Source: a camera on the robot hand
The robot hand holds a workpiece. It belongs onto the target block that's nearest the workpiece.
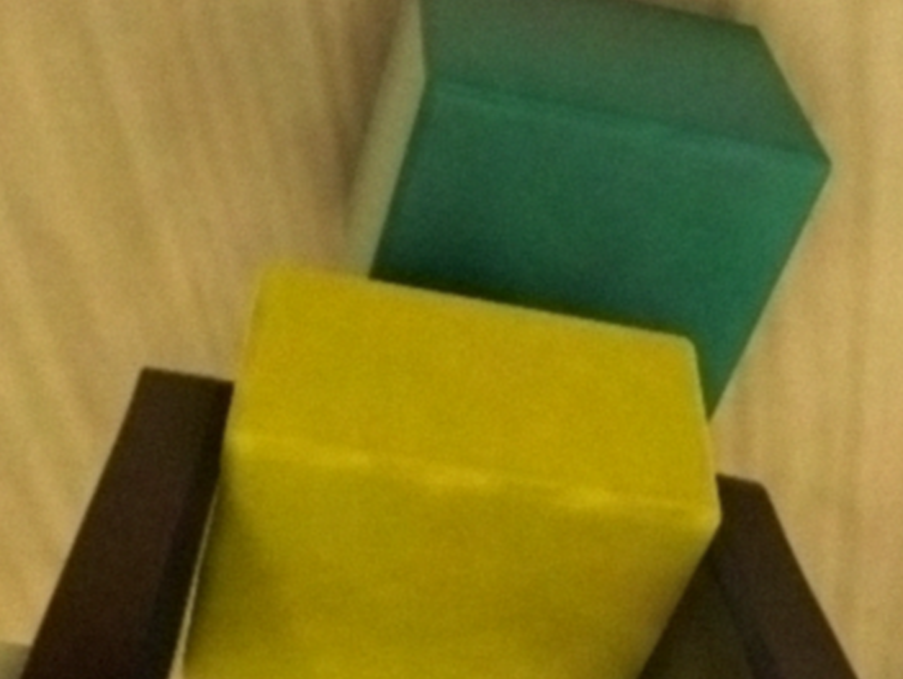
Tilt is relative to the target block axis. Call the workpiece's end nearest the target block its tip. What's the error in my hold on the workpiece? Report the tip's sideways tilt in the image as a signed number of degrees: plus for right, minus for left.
6°

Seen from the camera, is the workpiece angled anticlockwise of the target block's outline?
Yes

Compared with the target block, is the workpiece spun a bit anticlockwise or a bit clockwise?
anticlockwise

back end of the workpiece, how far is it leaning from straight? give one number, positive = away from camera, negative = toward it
+3°

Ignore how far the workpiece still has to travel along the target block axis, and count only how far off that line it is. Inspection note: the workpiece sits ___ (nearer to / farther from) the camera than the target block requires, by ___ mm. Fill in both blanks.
Farther from, 3.4 mm

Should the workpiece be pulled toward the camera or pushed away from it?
pulled

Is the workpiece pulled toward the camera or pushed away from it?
pushed

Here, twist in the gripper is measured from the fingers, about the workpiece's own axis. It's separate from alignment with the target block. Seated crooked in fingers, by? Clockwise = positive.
-2°

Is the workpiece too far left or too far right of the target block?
left
